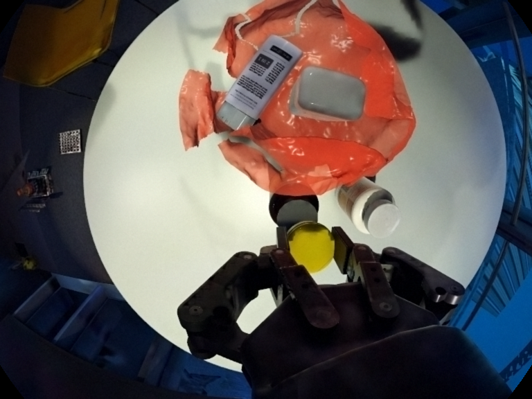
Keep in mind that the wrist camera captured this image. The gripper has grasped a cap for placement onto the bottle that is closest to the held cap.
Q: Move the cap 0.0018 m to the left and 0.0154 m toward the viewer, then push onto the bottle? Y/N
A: No. Tilt the cap's rear end 7 deg to the left and 18 deg away from the viewer, pivoting on its leading end. Then make that move, and slide it straight on.
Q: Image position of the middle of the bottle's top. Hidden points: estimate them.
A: (297,219)
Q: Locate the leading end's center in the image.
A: (307,245)
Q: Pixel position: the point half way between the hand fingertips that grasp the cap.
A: (307,238)
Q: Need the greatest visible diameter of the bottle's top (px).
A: 42 px
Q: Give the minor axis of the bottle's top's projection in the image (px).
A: 37 px
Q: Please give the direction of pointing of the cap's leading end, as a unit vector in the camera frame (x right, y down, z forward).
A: [0.00, 0.00, 1.00]
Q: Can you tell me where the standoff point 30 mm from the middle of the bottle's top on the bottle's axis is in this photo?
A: (302,236)
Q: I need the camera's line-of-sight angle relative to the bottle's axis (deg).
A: 26 deg
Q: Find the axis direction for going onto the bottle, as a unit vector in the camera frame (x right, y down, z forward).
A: [0.02, -0.33, 0.94]
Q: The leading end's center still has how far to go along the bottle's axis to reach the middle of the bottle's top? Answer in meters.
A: 0.0193 m
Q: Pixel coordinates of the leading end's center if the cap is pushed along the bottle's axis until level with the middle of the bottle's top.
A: (303,233)
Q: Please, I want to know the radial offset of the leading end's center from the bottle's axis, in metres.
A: 0.0155 m
